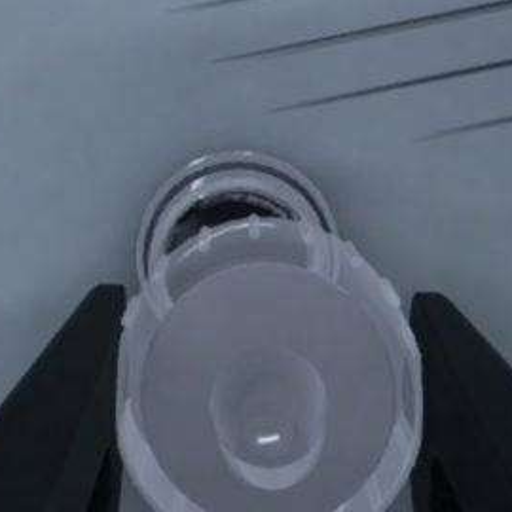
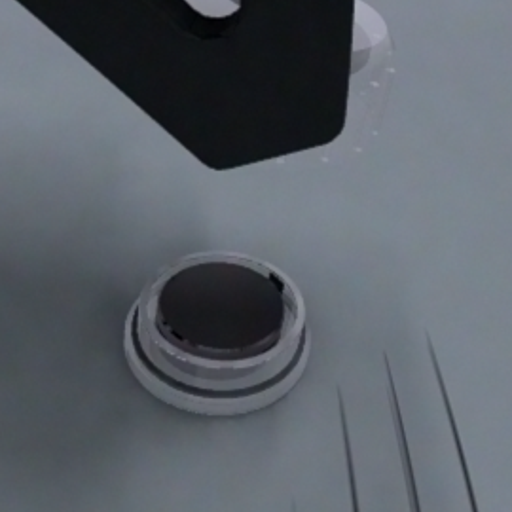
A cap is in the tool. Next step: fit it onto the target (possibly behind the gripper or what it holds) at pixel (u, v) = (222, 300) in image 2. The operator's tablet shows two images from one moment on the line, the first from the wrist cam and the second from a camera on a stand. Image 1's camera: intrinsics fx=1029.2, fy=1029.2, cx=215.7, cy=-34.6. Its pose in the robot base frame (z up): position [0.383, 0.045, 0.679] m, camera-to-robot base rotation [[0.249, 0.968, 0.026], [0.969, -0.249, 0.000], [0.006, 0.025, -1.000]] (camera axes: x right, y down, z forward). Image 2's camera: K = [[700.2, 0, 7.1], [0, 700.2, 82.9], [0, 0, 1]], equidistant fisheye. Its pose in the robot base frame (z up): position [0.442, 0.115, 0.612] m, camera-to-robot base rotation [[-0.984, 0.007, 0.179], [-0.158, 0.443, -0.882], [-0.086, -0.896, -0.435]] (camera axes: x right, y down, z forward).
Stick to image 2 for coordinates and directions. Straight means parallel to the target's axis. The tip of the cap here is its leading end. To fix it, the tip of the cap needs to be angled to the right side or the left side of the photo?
It needs to be angled to the right side.
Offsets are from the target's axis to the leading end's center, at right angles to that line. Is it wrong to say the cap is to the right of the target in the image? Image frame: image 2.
No
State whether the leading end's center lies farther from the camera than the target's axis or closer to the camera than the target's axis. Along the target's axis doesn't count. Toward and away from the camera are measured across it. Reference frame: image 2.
Closer
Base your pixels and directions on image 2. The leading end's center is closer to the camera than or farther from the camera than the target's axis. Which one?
Closer
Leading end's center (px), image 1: (264, 362)
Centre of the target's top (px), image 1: (234, 270)
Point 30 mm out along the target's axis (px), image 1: (240, 357)
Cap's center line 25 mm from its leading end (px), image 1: (273, 459)
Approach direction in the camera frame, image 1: [-0.01, -0.03, 1.00]
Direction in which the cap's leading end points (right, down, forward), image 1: [0.02, 0.07, 1.00]
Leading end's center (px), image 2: (255, 101)
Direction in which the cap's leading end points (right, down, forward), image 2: [-0.01, 0.89, 0.45]
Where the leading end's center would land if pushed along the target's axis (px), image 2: (230, 313)
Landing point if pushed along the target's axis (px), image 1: (251, 257)
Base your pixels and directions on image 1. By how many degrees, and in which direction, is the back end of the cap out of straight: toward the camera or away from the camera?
6°, toward the camera
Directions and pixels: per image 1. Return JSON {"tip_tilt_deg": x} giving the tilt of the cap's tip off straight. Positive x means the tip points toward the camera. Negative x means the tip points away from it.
{"tip_tilt_deg": -6}
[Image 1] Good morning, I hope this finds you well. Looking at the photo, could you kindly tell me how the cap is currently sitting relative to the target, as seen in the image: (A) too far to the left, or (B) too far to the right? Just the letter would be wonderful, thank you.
B
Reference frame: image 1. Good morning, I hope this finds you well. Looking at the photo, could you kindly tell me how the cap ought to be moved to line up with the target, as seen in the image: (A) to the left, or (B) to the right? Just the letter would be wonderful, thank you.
A
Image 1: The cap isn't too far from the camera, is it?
No, it isn't.
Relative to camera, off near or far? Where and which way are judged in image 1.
Near
